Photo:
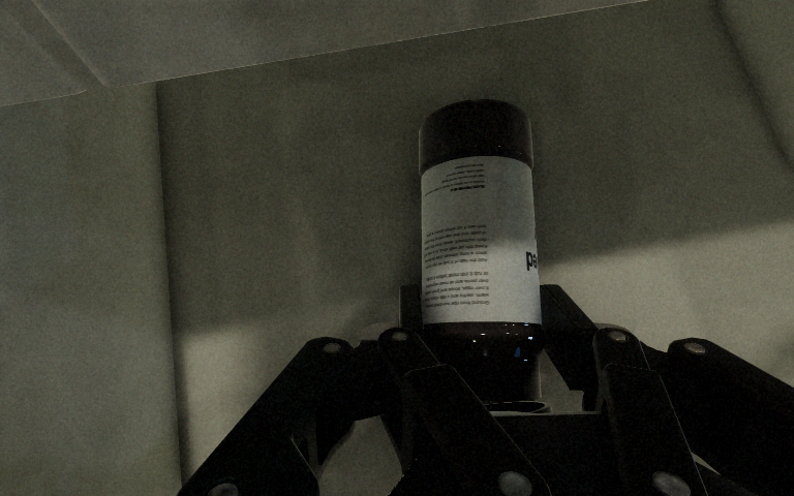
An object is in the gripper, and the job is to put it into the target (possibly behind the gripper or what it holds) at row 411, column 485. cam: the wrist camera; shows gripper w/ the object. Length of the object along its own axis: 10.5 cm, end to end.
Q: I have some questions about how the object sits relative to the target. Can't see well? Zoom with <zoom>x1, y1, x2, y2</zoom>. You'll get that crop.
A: <zoom>270, 0, 750, 480</zoom>
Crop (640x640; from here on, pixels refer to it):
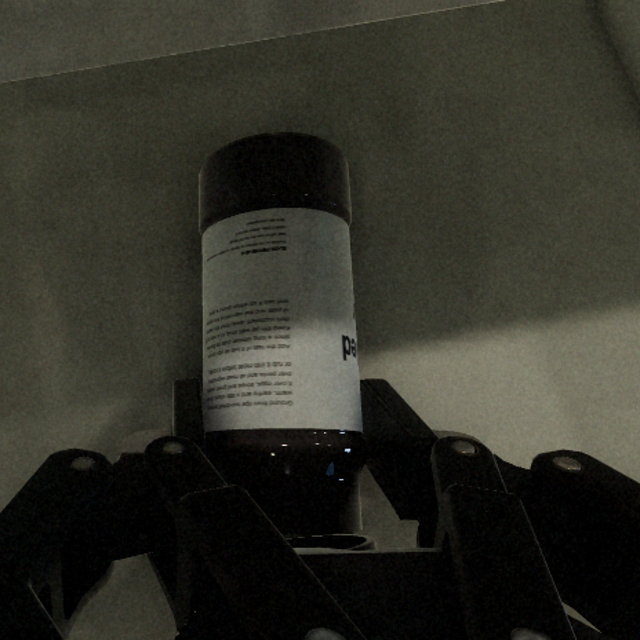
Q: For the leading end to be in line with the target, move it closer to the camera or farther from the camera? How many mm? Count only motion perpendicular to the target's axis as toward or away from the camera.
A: Unclear from this view: somewhere between 8 mm closer and 4 mm farther. A closer look or another angle would help.
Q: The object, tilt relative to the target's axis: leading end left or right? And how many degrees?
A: Left, 8 degrees
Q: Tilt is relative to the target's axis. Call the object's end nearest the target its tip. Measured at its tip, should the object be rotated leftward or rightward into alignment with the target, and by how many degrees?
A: Rightward, 8°
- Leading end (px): (284, 526)
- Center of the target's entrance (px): (287, 548)
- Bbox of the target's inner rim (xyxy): [210, 535, 366, 563]
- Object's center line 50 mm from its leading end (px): (278, 343)
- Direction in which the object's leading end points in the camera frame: [-0.01, 0.97, -0.23]
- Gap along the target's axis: 5 mm
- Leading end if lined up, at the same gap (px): (283, 527)
